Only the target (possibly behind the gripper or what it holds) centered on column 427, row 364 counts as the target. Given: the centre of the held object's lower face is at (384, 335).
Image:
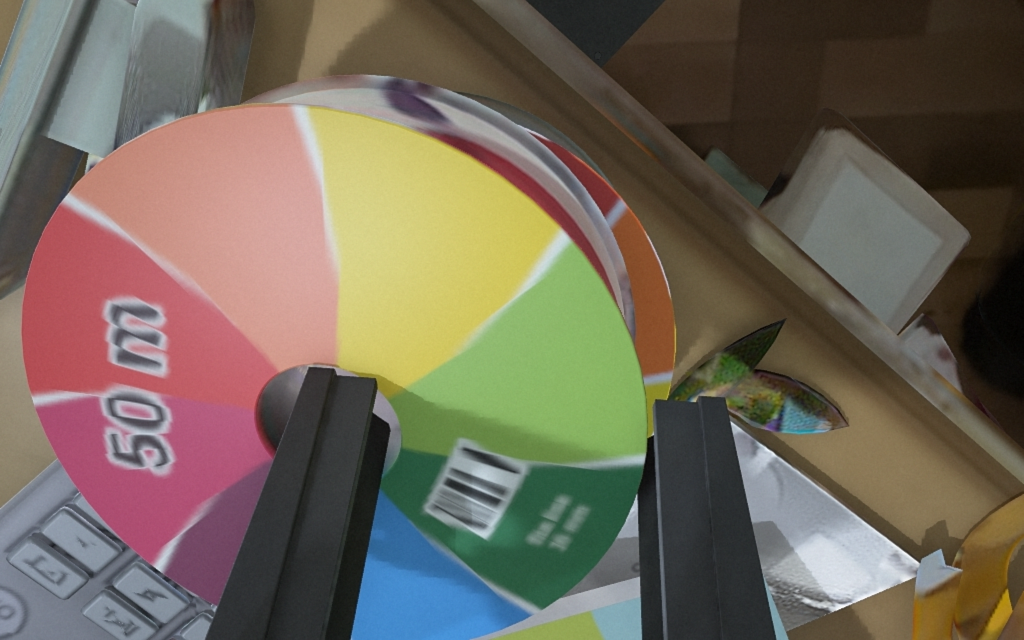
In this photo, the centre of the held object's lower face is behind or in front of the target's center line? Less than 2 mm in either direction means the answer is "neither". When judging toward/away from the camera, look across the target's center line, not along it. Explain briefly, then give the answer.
Leading end at (384, 335), target at (427, 364)
Gap along the axis ≈ 9.7 mm
Pushed straight on, it lands at (390, 319)
Its miss has a component of 34.5 px toward the viewer
Scale that way ≈ 3.51 px/mm
Offset = 34.5 / 3.51 = 9.8 mm
Answer: in front

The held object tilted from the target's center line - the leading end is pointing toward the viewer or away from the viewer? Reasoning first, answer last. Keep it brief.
Leading end at (384, 335)
10 mm back along its center line: (372, 355)
If it were straight, that would be at (378, 353)
The difference has a component of 3.2 px away from the viewer
At about 3.92 px/mm, that's 3.2 / 3.92 = 0.8 mm
Its rear end leans asin(0.8 / 10) = 5° that way, so its leading end points toward the viewer
Answer: toward

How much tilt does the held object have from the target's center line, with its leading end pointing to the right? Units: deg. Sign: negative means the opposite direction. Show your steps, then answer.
Leading end at (384, 335)
10 mm back along its center line: (372, 355)
If it were straight, that would be at (378, 353)
The difference has a component of 4.9 px to the left
At about 4.47 px/mm, that's 4.9 / 4.47 = 1.1 mm
Its rear end leans asin(1.1 / 10) = 6° that way, so its leading end points to the right
Answer: +6

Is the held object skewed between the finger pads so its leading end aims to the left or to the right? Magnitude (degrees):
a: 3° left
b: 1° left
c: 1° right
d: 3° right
d

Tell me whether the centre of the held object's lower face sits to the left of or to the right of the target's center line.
left

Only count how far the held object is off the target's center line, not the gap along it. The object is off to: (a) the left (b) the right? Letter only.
a

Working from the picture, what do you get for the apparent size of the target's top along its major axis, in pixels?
506 px

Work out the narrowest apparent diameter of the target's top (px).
451 px

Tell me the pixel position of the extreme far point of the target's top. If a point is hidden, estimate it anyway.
(374, 554)

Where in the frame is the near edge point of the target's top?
(497, 116)

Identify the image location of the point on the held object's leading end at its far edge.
(342, 514)

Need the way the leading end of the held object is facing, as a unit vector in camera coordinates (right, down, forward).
[0.10, -0.43, 0.90]

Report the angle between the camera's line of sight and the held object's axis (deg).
32°

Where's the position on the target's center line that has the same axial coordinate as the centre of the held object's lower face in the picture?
(424, 382)
